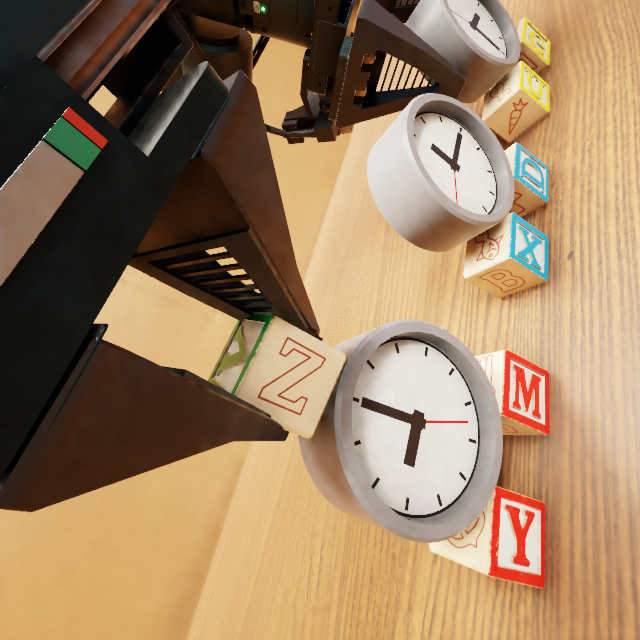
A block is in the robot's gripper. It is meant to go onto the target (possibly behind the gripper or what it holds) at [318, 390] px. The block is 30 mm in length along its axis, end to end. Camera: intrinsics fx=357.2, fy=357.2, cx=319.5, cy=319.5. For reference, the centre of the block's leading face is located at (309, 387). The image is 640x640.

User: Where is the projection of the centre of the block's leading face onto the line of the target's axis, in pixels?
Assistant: (309, 386)
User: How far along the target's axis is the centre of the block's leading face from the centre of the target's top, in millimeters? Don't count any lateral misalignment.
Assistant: 4 mm
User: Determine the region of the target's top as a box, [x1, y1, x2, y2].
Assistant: [294, 360, 345, 415]
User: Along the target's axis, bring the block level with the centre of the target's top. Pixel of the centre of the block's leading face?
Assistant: (318, 390)
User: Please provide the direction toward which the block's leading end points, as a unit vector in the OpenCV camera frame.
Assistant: [0.76, 0.45, 0.47]
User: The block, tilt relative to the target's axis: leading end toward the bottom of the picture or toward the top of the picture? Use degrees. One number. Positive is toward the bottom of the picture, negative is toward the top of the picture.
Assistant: +3
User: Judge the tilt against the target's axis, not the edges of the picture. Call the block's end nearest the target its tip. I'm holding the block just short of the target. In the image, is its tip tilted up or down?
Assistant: Down
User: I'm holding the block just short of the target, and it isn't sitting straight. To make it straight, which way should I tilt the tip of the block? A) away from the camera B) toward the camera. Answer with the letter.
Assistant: B
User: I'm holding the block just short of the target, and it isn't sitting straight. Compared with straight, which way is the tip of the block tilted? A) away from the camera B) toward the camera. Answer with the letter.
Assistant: A
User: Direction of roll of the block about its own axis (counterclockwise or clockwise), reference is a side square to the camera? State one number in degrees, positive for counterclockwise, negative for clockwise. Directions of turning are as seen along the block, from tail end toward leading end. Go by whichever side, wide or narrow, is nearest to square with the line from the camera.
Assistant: 0
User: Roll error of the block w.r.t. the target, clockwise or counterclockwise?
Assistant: Clockwise
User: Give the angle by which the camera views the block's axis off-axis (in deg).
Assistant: 59 degrees
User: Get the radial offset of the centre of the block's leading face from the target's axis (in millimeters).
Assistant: 1 mm
